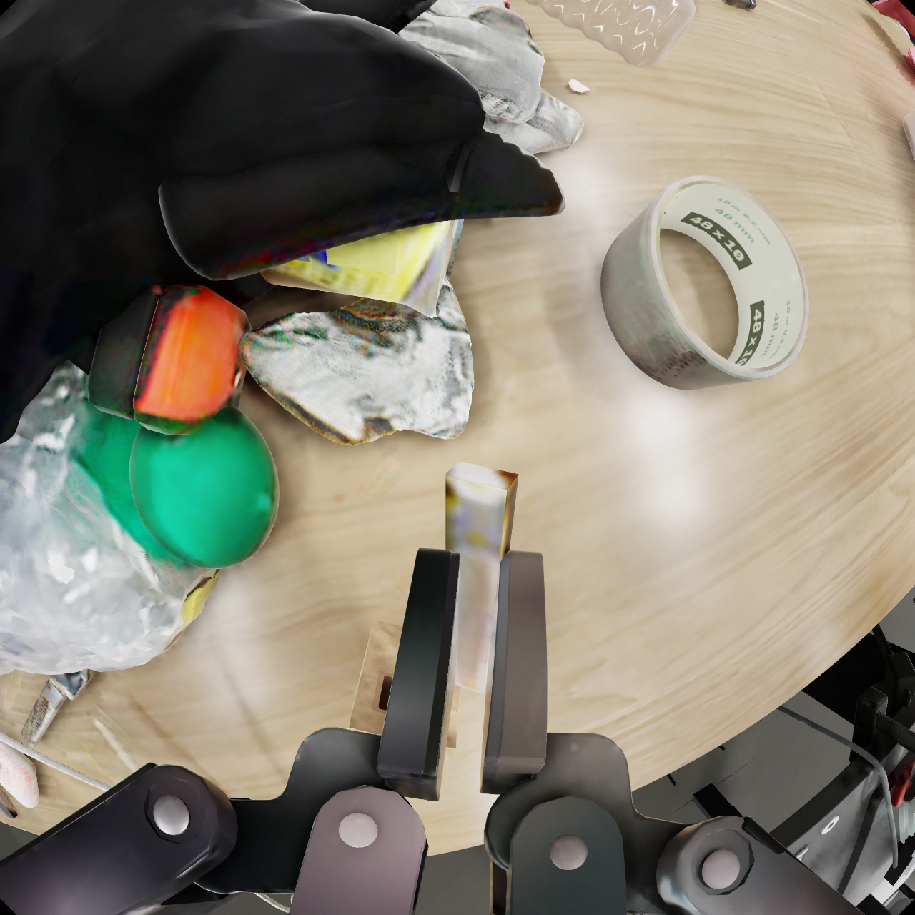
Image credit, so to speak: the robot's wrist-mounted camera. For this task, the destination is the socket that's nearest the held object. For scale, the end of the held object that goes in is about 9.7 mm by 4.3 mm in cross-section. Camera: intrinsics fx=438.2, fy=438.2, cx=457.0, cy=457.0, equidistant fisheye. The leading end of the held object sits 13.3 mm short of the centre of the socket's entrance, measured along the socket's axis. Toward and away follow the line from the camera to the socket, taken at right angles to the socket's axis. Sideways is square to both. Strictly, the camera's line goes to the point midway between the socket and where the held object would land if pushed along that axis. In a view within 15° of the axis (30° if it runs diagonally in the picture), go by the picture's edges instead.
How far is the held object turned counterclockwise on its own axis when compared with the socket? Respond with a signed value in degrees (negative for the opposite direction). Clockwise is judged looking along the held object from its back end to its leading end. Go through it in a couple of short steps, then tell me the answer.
Across its leading end, its midline runs from (449, 674) to (486, 689)
Matched to the socket, that would run from (447, 681) to (488, 683)
So it's rolled about 23° clockwise
Answer: -23
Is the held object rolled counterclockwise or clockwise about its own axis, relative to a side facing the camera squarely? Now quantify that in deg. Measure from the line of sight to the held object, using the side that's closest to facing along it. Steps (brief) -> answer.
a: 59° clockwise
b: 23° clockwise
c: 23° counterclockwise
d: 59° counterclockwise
Across its leading end, its midline runs from (449, 674) to (486, 689)
Square to the camera, that would run from (447, 681) to (488, 683)
So it's rolled about 23° clockwise
Answer: b
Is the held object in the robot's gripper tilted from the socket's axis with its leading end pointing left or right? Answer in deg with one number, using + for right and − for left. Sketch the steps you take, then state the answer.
Leading end at (467, 682)
50 mm back along its center line: (476, 513)
If it were straight, that would be at (558, 522)
The difference has a component of 78.4 px left
At about 6.59 px/mm, that's 78.4 / 6.59 = 11.9 mm
Its back end leans asin(11.9 / 50) = 14° that way, so its leading end points right
Answer: +14
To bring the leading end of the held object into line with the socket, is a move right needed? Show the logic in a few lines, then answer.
Leading end at (467, 682), socket at (411, 698)
Gap along the axis ≈ 13.3 mm
Pushed straight in, it lands at (452, 706)
Its miss has a component of 40.3 px right
Scale that way ≈ 4.0 px/mm
Offset = 40.3 / 4.0 = 10.1 mm
Answer: no
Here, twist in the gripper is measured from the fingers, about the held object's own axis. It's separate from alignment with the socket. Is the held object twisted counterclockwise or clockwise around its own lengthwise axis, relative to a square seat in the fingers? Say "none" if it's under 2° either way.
clockwise
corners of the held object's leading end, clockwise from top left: (453, 667), (490, 682), (482, 697), (445, 681)
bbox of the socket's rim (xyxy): [377, 675, 442, 720]
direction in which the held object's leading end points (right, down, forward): [-0.01, 0.86, 0.52]
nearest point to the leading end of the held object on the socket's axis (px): (422, 673)
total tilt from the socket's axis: 15°
